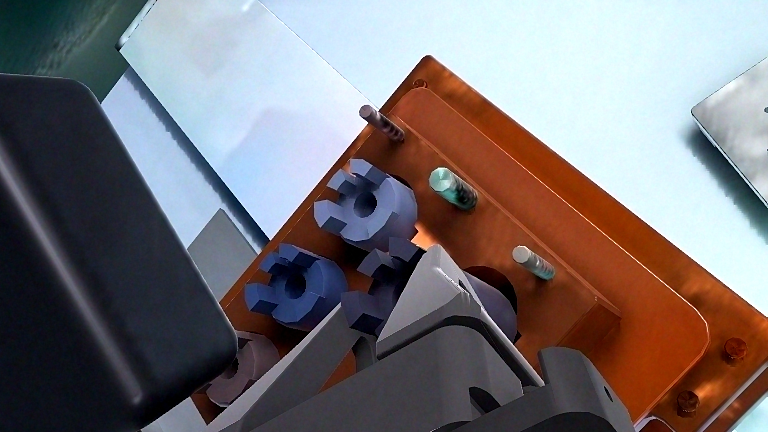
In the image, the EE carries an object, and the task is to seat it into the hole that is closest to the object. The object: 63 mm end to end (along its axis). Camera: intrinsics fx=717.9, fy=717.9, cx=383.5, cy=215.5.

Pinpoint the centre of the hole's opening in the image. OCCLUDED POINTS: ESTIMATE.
(481, 310)
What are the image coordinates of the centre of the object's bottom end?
(477, 328)
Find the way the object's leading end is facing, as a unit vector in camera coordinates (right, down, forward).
[0.50, 0.29, 0.81]
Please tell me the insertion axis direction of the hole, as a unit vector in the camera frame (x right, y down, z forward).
[0.50, 0.26, 0.83]
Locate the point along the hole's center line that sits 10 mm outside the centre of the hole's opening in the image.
(469, 305)
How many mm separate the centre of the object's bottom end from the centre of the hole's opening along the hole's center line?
1.7 mm
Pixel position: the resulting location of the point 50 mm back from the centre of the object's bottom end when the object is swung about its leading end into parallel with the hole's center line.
(408, 304)
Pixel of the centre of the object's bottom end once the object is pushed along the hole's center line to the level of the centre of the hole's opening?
(479, 329)
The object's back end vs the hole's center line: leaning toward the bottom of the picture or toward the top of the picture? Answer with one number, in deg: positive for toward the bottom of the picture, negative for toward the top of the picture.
-1
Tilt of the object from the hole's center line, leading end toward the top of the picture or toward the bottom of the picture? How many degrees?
down, 1°
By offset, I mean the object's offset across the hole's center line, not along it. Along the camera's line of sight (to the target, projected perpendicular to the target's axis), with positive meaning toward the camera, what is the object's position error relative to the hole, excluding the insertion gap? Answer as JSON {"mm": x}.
{"mm": 1.7}
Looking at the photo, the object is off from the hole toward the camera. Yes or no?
Yes
